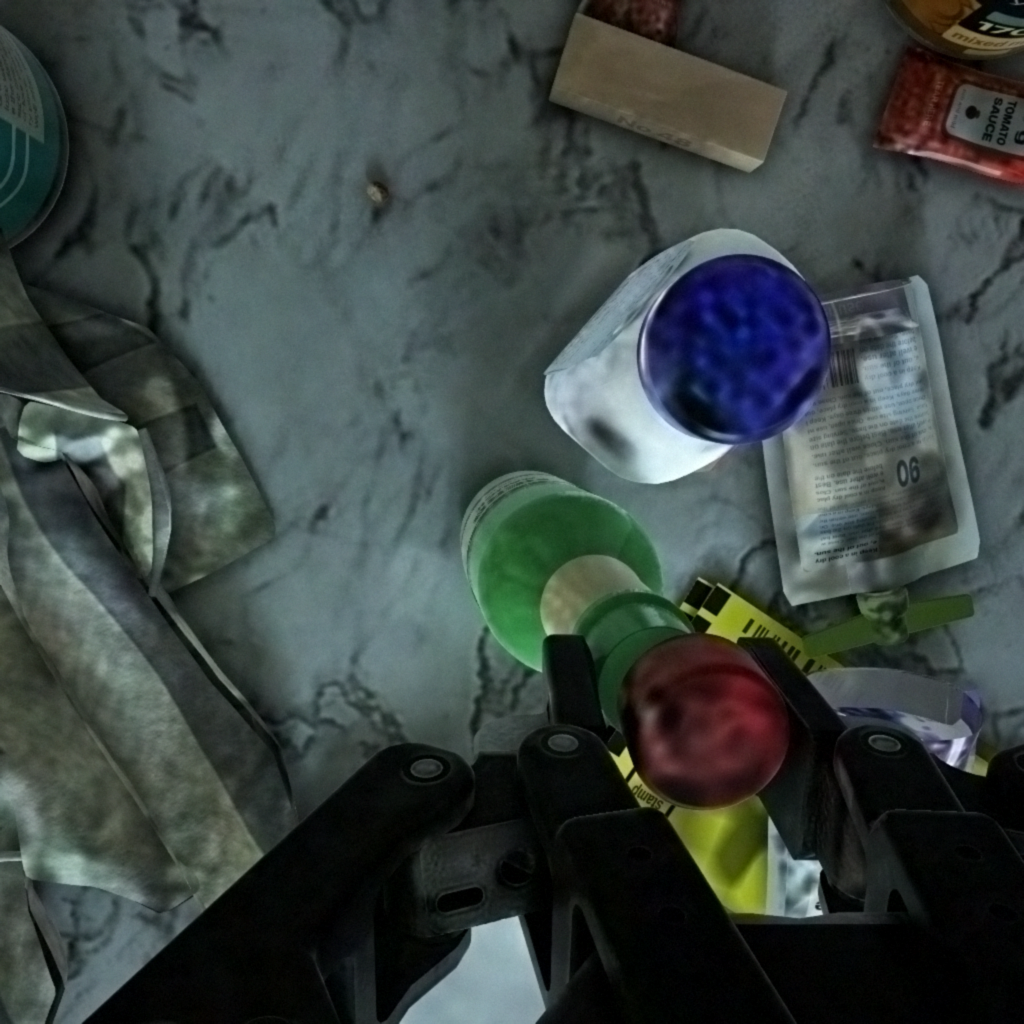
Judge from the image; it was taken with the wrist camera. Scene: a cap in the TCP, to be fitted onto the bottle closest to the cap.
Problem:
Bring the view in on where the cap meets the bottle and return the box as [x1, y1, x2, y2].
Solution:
[560, 550, 800, 790]
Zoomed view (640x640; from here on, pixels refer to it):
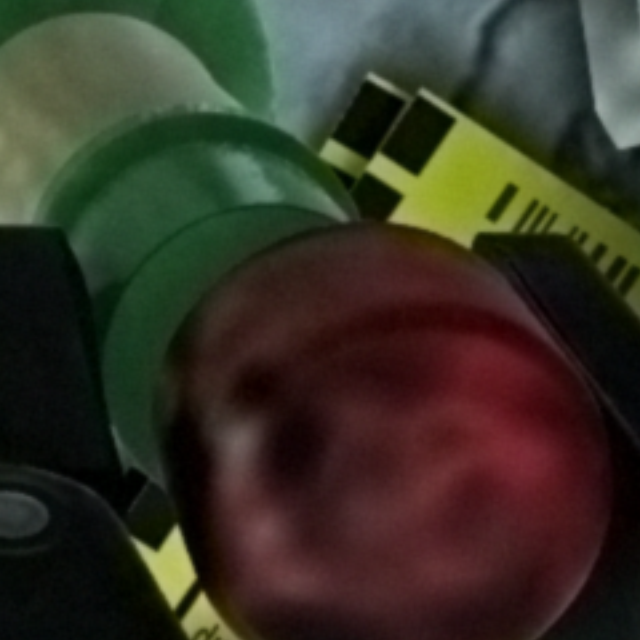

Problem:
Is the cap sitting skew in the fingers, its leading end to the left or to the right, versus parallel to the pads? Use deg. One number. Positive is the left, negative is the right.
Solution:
2

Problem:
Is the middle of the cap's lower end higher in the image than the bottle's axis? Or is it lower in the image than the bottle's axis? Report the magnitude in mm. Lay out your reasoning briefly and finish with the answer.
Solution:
Leading end at (348, 406), bottle at (262, 363)
Gap along the axis ≈ 11.4 mm
Pushed straight on, it lands at (303, 348)
Its miss has a component of 14.8 px toward the top of the picture
Scale that way ≈ 14.84 px/mm
Offset = 14.8 / 14.84 = 1.0 mm
Final answer: Higher, 1.0 mm

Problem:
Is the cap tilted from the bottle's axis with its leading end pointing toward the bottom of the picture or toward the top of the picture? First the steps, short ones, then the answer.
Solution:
Leading end at (348, 406)
10 mm back along its center line: (395, 488)
If it were straight, that would be at (394, 466)
The difference has a component of 23.4 px toward the bottom of the picture
At about 17.01 px/mm, that's 23.4 / 17.01 = 1.4 mm
Its back end leans asin(1.4 / 10) = 8° that way, so its leading end points toward the top of the picture
Final answer: Up
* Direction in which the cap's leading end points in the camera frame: [-0.08, -0.26, 0.96]
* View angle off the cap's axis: 31 degrees
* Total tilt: 8 degrees
